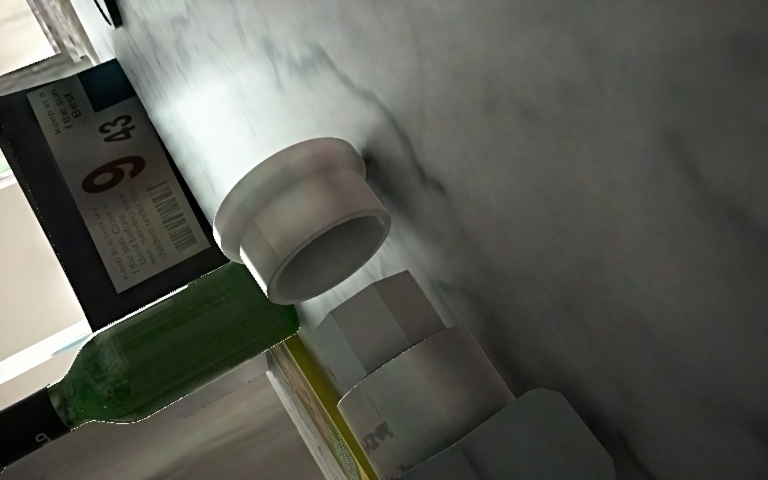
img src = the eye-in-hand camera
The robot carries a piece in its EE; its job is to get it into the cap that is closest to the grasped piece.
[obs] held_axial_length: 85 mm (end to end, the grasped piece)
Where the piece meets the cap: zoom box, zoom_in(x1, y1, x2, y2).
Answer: zoom_in(240, 130, 590, 480)
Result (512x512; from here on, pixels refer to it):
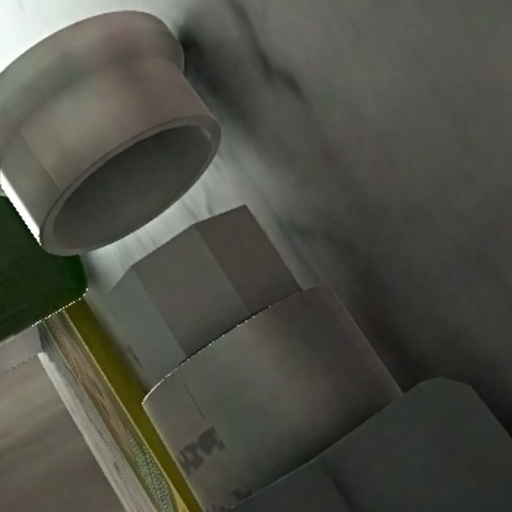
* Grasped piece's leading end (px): [181, 256]
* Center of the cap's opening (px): [134, 189]
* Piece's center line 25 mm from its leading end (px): [284, 420]
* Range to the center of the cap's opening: 13.2 cm
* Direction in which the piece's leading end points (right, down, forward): [-0.53, -0.80, 0.30]
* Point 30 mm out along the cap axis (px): [264, 372]
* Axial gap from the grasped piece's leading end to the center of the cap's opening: 10.6 mm
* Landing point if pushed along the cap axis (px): [138, 196]
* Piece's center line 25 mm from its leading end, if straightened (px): [292, 413]
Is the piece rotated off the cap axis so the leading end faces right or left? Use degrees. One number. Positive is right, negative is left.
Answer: 3
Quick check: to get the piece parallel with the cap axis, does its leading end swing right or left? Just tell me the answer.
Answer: Left
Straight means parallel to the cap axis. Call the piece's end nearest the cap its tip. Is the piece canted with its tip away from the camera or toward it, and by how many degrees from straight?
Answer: Tip toward the camera, 4°
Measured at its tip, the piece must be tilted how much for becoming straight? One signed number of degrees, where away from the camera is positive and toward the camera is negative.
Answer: +4°
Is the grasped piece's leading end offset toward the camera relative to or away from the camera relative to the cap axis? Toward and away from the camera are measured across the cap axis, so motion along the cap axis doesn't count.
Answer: Away
